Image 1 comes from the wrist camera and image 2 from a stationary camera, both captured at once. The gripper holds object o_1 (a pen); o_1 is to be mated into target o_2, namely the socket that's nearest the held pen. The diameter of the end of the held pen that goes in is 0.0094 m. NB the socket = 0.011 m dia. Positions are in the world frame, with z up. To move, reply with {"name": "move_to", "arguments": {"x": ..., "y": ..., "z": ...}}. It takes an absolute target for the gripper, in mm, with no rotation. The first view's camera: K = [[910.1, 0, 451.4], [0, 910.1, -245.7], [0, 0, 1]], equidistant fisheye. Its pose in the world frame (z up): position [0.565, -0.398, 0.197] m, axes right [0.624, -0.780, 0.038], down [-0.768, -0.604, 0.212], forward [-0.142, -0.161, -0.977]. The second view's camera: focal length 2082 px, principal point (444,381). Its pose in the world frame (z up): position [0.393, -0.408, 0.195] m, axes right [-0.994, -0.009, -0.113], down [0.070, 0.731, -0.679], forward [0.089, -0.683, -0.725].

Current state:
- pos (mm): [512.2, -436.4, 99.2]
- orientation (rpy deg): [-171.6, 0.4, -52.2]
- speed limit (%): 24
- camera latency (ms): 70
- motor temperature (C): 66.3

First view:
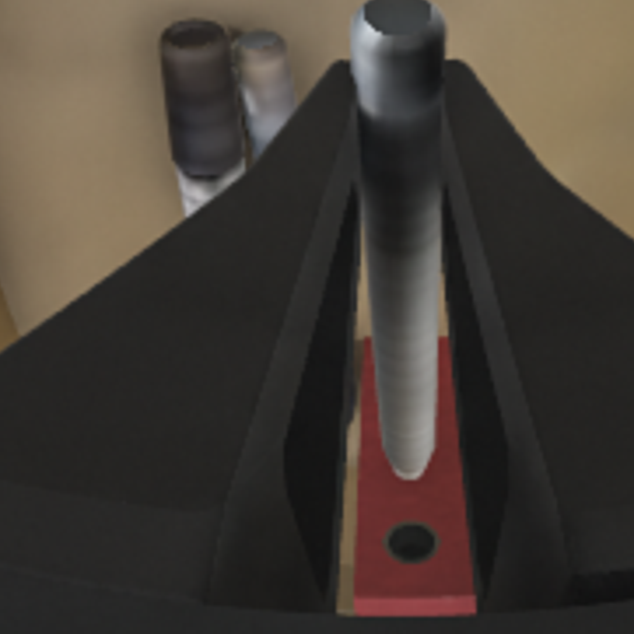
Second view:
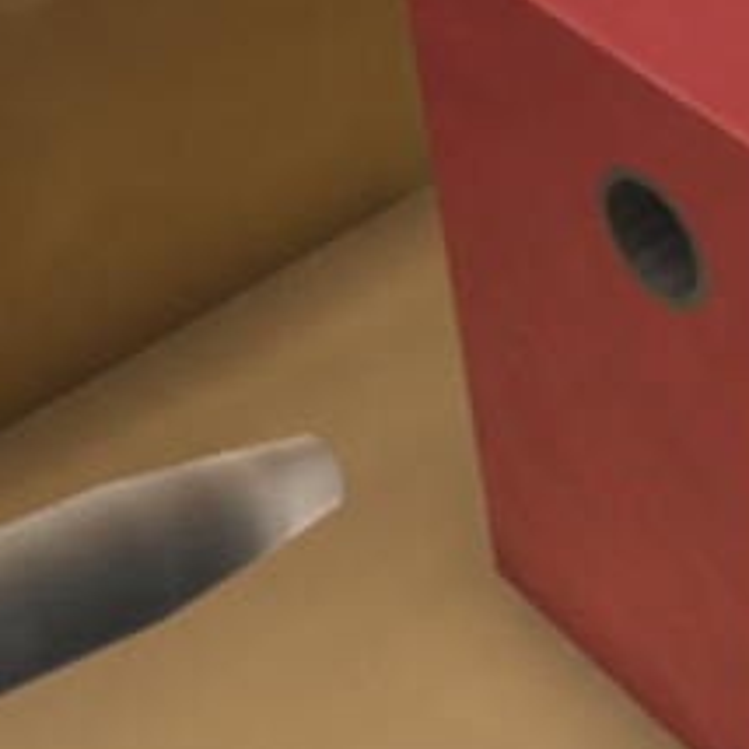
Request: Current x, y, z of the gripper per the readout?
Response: [512.2, -436.4, 99.2]
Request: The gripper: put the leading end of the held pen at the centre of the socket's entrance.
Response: {"name": "move_to", "arguments": {"x": 485.9, "y": -456.8, "z": 101.4}}
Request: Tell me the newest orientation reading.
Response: [-171.6, 0.4, -52.2]
